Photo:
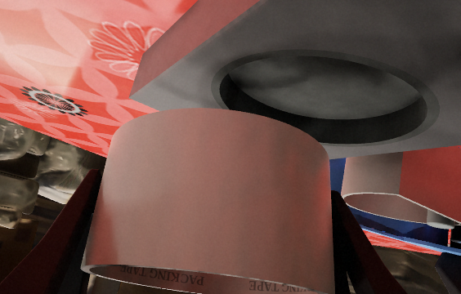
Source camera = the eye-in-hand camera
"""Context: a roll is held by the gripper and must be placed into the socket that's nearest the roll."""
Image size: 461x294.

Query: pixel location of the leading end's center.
(217, 164)
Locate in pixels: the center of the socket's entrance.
(313, 109)
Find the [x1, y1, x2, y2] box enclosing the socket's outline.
[219, 56, 427, 144]
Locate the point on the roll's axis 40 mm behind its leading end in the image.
(206, 271)
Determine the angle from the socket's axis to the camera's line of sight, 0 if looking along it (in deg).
66 degrees
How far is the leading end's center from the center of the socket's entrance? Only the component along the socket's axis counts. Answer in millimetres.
38.1 mm
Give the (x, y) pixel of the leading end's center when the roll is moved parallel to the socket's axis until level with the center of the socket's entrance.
(238, 77)
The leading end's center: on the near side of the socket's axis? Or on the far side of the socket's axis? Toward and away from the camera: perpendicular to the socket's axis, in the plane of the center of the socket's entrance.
Near side
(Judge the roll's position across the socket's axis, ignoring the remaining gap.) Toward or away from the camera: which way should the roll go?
Away from the camera
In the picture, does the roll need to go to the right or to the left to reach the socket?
It needs to go to the right.
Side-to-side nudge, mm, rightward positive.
34.0 mm
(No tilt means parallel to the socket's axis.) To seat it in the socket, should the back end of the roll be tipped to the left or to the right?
left
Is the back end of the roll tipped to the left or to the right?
right
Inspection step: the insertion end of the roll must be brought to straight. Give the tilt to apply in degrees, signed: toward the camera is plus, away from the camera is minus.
9°
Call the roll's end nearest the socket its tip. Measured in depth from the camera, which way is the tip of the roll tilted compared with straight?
Away from the camera
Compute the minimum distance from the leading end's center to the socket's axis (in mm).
38.2 mm
